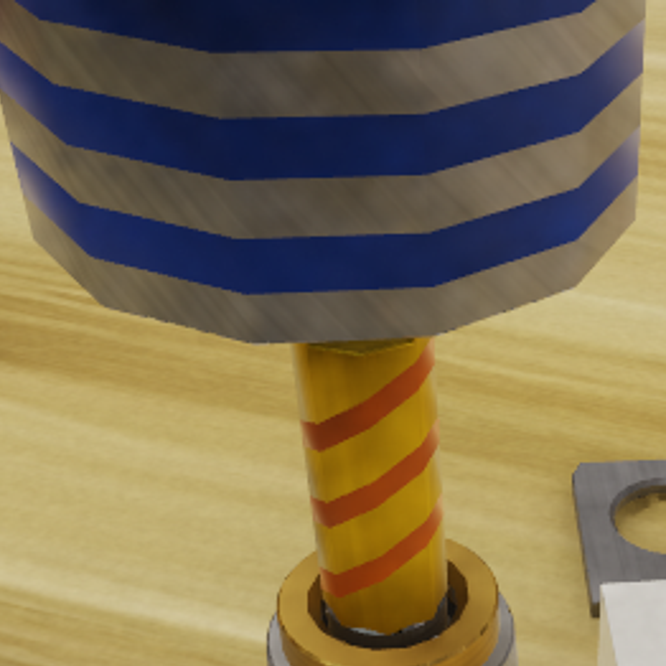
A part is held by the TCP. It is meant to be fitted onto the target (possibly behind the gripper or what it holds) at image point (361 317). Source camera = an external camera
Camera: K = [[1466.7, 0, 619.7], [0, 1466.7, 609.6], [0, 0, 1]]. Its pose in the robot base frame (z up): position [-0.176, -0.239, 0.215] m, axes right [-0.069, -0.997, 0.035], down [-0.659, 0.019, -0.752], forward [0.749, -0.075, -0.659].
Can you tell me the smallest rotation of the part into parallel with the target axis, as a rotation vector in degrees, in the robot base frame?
[0, -1, 0]
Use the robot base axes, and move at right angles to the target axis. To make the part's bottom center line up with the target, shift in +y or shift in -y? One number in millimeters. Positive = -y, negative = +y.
+0.6
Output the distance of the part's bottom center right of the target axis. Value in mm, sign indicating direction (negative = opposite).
-0.6
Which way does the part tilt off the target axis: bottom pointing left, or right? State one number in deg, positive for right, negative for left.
0
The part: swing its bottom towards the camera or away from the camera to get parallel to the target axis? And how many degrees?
Away, 1°
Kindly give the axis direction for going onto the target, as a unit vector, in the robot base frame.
[0.00, 0.00, -1.00]
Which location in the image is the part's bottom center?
[342, 198]
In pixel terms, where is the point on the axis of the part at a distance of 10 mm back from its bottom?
[331, 74]
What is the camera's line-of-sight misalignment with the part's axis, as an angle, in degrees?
65°
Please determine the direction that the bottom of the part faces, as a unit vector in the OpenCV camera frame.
[-0.04, 0.76, 0.65]
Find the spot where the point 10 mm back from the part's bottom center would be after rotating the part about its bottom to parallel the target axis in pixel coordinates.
[330, 75]
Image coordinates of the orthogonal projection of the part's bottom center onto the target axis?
[349, 198]
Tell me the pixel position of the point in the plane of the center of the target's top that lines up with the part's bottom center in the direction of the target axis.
[354, 317]
